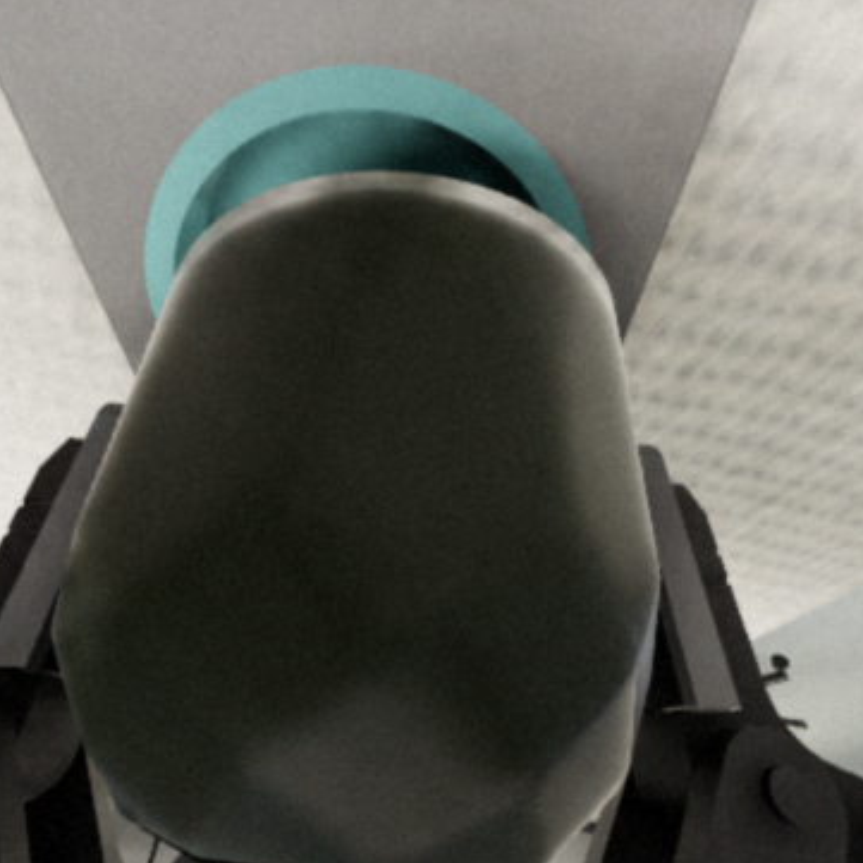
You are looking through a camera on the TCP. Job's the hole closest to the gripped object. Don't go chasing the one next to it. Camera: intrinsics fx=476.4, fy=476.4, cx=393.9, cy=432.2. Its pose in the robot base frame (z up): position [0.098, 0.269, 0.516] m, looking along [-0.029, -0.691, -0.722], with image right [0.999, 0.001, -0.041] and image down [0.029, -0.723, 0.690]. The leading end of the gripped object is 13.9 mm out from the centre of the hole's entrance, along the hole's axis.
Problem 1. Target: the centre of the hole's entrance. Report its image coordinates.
[368, 332]

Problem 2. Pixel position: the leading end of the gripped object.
[391, 370]

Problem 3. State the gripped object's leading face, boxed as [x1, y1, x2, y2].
[172, 170, 615, 463]

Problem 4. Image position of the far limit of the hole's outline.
[356, 459]

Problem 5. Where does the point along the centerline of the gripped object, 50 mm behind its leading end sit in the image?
[365, 671]

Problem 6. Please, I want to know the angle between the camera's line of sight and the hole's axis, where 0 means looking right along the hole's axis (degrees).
32.2 deg

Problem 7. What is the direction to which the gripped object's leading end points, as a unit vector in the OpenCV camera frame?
[0.07, -0.86, 0.50]

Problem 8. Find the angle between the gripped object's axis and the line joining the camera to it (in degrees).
52.5 deg

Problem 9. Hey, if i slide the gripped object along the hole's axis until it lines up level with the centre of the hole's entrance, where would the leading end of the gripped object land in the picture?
[394, 330]

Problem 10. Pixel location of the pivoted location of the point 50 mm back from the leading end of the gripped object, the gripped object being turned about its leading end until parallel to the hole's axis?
[370, 642]

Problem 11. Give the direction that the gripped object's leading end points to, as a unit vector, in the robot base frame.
[0.03, 0.28, -0.96]

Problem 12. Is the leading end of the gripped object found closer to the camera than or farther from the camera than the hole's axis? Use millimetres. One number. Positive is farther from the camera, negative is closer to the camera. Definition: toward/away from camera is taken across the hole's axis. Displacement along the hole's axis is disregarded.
-1.2

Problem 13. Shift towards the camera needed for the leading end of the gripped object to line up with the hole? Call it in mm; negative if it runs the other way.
-1.2

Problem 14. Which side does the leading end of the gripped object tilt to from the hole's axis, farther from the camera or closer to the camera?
closer

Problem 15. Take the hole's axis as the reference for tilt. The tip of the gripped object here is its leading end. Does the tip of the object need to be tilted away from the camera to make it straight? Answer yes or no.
yes

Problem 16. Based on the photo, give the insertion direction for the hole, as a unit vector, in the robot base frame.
[0.00, 0.00, -1.00]

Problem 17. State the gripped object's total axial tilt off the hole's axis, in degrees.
16.2 deg
